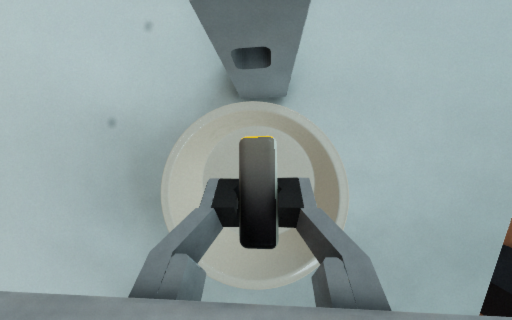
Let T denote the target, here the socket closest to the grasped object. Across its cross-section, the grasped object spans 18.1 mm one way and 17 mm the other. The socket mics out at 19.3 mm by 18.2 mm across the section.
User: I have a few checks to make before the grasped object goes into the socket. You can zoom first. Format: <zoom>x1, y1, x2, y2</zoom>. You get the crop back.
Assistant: <zoom>100, 10, 390, 300</zoom>
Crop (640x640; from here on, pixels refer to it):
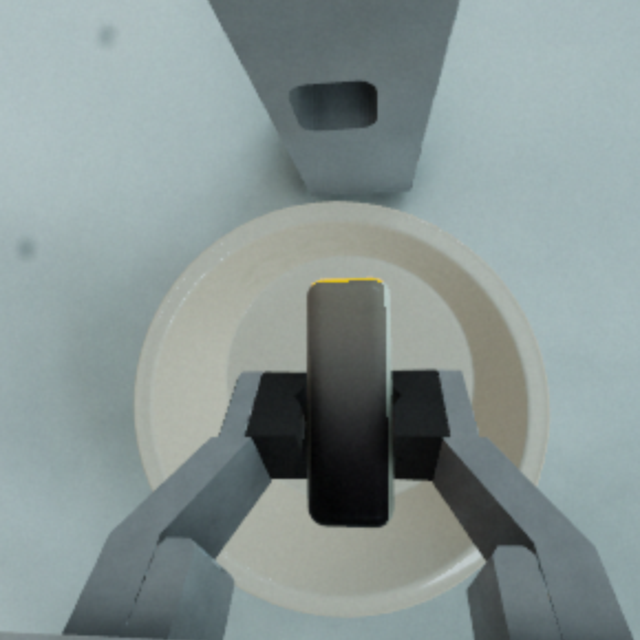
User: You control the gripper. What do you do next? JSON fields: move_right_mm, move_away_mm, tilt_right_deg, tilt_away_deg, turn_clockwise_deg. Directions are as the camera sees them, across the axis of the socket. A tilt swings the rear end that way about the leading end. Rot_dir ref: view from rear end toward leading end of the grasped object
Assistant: {"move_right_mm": -2.5, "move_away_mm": 0.9, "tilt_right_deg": 0, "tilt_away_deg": 6, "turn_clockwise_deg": 0}
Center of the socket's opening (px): (335, 108)
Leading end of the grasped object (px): (349, 282)
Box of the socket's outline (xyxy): [288, 80, 377, 131]
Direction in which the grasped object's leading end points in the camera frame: [-0.01, -1.00, 0.07]
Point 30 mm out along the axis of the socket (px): (337, 240)
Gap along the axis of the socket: 39.8 mm
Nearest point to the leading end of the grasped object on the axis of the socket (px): (338, 283)
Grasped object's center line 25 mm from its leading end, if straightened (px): (351, 390)
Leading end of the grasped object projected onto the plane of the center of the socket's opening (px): (346, 106)
